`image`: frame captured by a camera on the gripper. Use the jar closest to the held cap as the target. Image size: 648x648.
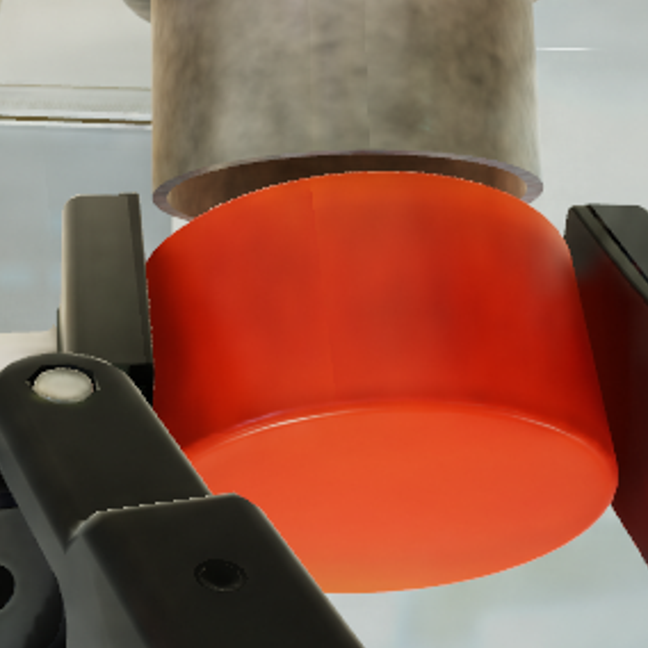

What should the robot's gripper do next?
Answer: Swing the held cap's rear end 5° to the left and 21° away from the viewer, pivoting on its leading end. Shift the held cap 3.0 mm toward the viewer. Then slide it straight on.
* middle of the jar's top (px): (342, 197)
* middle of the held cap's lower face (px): (346, 292)
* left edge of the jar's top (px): (151, 202)
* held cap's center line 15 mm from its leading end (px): (364, 428)
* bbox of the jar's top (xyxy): [151, 149, 542, 235]
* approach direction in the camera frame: [0.02, -0.97, 0.23]
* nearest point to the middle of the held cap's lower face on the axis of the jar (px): (345, 286)
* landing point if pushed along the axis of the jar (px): (343, 203)
